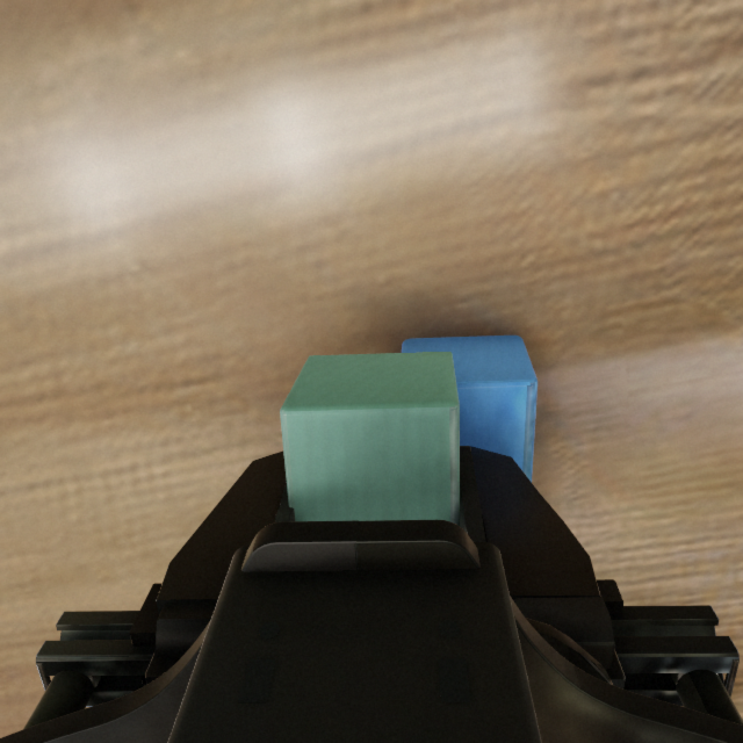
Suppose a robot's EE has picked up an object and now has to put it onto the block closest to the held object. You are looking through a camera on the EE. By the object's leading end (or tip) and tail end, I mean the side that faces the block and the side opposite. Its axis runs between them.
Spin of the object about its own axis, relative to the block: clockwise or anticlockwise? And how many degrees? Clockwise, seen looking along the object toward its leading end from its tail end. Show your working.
Across its leading end, its midline runs from (318, 485) to (452, 483)
Matched to the block, that would run from (318, 485) to (452, 483)
So it's rolled about 0°
Final answer: 0 degrees

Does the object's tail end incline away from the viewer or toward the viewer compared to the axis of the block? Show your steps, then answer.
If it were straight, the object would be seen about 33° from end-on
It's seen about 29° from end-on
Its tail end leans 33 - 29 = 4° toward the viewer, so its leading end points away from the viewer
Final answer: toward

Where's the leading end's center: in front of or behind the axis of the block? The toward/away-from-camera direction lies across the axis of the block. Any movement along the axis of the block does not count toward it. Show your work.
Leading end at (385, 484), block at (466, 502)
Gap along the axis ≈ 2.9 mm
Pushed straight on, it lands at (385, 477)
Its miss has a component of 28.0 px toward the viewer
Scale that way ≈ 3.72 px/mm
Offset = 28.0 / 3.72 = 7.5 mm
Final answer: in front

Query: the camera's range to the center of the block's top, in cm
15.5 cm

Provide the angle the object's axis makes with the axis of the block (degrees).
4
